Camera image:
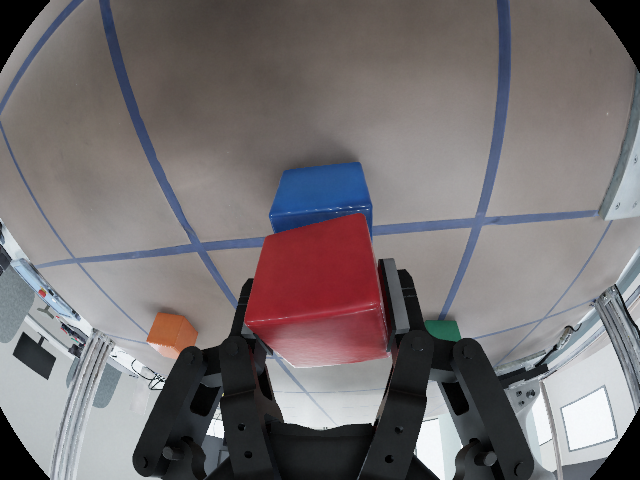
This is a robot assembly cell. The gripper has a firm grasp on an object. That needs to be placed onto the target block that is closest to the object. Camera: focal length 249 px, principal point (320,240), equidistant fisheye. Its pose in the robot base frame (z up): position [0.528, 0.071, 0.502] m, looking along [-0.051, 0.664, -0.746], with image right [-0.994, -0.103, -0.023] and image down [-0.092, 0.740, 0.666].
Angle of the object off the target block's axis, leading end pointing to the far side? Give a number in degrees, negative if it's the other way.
0
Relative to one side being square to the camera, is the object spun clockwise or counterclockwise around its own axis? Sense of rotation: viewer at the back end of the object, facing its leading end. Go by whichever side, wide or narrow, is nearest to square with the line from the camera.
counterclockwise
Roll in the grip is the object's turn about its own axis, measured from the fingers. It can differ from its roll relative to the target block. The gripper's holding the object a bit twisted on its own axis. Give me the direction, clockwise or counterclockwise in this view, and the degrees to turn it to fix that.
Clockwise, 11°
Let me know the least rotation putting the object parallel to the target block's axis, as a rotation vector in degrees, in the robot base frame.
[0, 0, 0]
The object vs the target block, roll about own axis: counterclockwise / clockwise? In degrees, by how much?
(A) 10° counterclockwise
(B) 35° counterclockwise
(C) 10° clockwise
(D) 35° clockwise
A
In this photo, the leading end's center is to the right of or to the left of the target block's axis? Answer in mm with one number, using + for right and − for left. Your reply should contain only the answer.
1
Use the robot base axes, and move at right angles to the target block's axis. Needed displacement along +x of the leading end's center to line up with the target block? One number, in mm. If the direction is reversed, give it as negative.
1
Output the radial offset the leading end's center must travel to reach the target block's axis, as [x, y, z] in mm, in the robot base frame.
[1.1, -4.0, 0.0]
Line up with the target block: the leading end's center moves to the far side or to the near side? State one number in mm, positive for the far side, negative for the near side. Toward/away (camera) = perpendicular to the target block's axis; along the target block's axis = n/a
-4
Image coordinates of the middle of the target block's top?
(325,248)
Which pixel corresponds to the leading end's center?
(326,257)
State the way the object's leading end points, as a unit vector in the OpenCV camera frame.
[0.02, -0.66, 0.75]
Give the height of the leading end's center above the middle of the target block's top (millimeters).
2
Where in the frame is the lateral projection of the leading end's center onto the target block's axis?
(325,251)
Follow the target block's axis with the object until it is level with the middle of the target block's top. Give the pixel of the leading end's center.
(326,254)
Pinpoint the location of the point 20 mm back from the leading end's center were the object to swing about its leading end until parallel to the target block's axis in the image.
(326,288)
